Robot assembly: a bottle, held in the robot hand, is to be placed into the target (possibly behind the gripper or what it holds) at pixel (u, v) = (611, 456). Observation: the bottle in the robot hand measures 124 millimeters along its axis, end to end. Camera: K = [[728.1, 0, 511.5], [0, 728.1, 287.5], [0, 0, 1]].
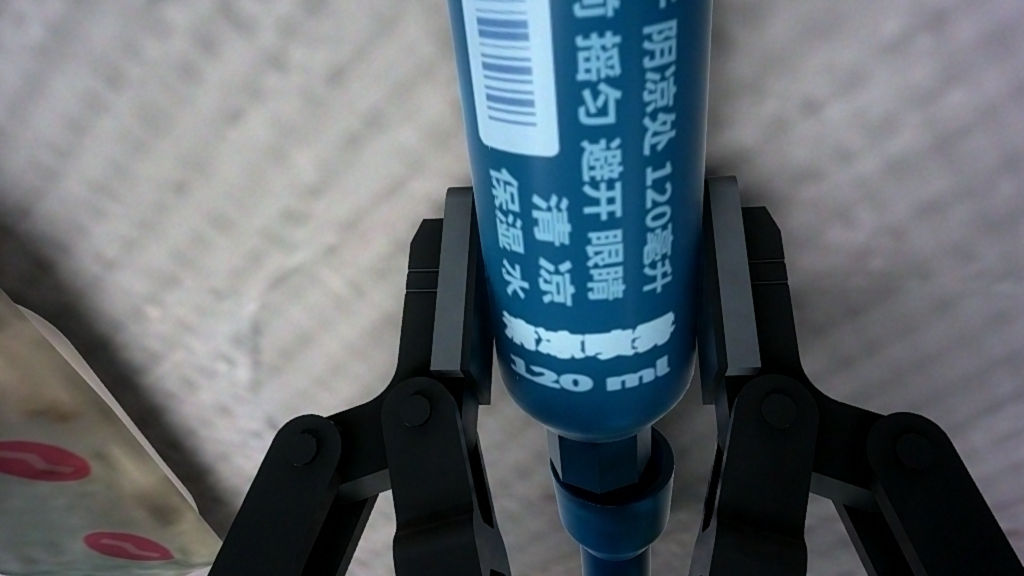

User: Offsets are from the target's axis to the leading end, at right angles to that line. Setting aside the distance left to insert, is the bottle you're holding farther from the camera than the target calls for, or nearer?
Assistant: Nearer
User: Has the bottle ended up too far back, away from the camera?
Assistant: No
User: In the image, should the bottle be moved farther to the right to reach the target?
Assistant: Yes
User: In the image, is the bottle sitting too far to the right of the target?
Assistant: No
